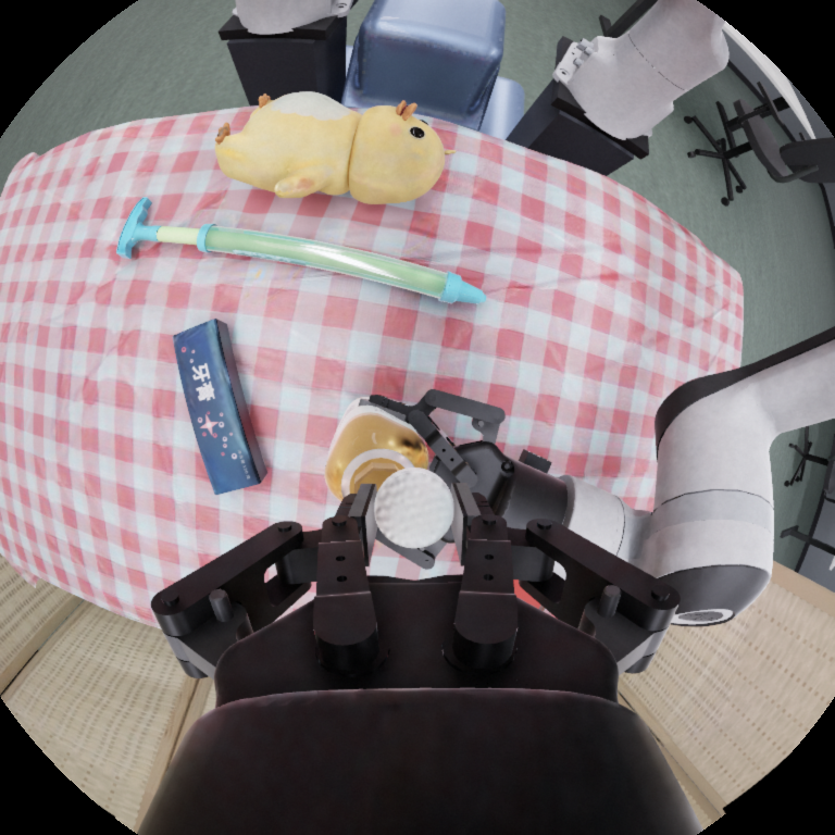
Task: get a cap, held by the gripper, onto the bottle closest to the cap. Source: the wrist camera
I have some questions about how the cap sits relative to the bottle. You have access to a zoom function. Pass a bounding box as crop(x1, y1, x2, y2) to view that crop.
crop(320, 400, 520, 600)
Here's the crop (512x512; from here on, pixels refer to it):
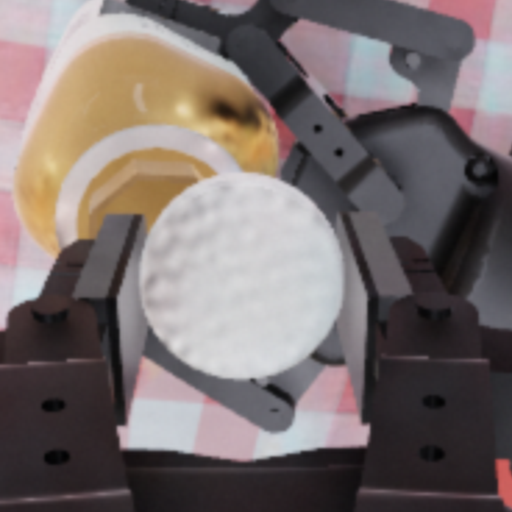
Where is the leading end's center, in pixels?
(241, 268)
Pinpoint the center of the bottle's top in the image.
(160, 243)
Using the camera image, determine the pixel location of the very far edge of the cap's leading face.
(266, 358)
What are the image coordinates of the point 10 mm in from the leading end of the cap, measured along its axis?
(241, 278)
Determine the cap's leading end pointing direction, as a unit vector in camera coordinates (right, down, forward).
[-0.01, 0.07, 1.00]
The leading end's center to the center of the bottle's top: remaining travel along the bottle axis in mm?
14.4 mm
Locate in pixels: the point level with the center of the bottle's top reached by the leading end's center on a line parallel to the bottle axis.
(230, 240)
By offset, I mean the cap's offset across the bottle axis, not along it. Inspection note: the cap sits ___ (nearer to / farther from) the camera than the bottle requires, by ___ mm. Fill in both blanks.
Farther from, 3.7 mm
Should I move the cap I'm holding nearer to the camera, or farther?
I should move it nearer.
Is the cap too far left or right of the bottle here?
right
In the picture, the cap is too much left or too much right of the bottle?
Too much right
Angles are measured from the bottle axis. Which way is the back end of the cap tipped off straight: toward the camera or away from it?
The back end is tipped toward the camera.
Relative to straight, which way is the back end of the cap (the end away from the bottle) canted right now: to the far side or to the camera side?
Camera side
